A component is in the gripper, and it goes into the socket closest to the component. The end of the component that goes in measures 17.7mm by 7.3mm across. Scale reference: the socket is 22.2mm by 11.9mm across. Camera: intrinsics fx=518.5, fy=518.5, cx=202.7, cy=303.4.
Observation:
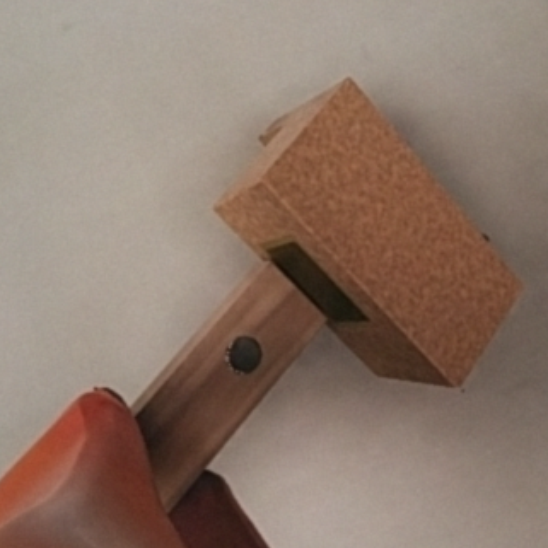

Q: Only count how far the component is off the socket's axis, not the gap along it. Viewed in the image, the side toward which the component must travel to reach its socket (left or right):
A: Right
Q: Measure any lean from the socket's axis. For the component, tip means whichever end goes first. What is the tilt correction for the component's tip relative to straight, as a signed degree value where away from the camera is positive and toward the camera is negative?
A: +5°
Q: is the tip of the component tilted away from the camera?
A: no
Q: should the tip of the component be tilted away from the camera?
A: yes
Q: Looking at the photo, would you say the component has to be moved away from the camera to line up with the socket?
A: No
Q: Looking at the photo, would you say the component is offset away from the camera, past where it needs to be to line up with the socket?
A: Yes
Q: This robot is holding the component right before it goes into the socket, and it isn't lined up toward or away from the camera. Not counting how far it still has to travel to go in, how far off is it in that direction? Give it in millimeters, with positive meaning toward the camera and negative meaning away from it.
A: -5 mm
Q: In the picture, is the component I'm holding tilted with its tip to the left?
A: No
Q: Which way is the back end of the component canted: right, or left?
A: It's canted left.
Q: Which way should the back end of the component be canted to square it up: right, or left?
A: It should be canted right.
